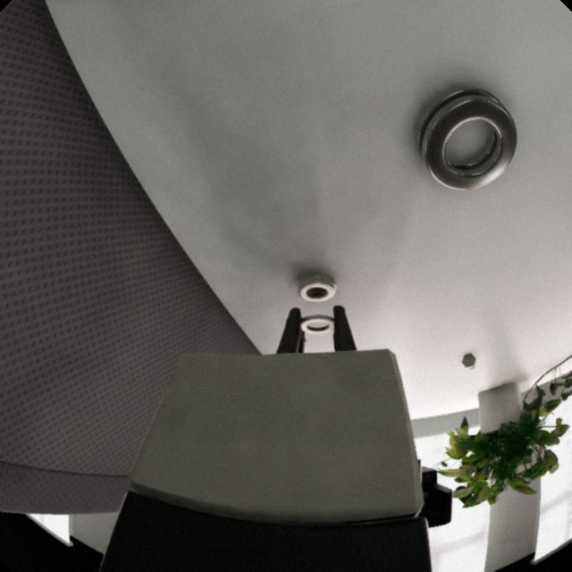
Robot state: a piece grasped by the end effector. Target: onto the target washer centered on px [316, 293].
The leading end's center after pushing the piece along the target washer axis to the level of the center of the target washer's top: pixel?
(316, 297)
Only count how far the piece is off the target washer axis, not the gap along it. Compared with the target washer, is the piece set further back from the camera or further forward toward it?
Further back
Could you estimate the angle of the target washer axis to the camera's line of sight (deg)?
60°
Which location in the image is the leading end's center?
(317, 323)
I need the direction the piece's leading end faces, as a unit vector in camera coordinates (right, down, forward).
[0.04, -0.85, 0.53]
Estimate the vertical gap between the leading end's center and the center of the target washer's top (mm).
15.0 mm
